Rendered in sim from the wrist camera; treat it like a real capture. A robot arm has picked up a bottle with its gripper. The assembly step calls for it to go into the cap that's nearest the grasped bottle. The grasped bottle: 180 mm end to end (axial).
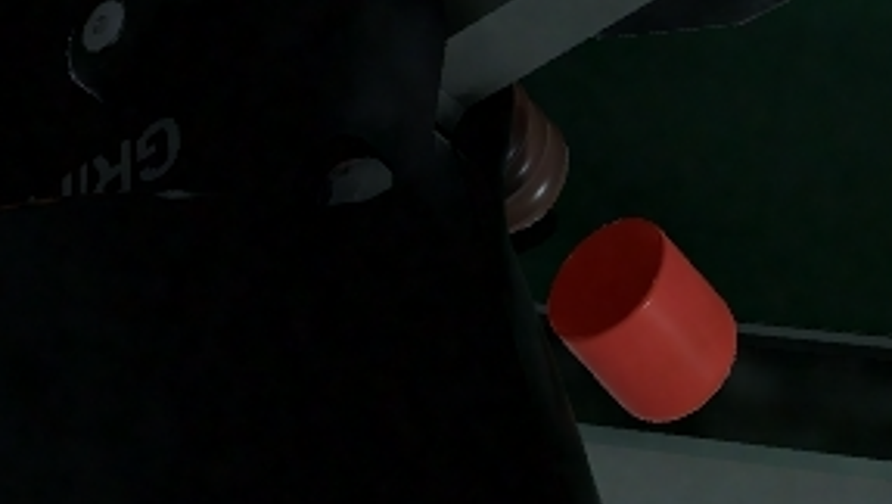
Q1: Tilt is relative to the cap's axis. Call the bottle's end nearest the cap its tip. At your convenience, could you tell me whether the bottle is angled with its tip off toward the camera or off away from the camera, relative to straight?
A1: Away

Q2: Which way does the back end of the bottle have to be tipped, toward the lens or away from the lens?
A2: Away from the lens

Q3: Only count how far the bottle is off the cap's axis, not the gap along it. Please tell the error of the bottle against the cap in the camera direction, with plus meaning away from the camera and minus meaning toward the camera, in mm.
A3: -8.8 mm

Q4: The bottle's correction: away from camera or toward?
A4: Away from the camera.

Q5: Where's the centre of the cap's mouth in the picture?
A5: (604, 276)

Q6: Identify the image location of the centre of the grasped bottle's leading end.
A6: (515, 179)

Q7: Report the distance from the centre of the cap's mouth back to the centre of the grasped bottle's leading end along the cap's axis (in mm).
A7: 28.3 mm

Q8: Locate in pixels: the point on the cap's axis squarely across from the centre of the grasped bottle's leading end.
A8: (501, 161)

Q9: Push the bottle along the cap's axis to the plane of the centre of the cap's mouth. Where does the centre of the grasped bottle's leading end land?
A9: (622, 299)
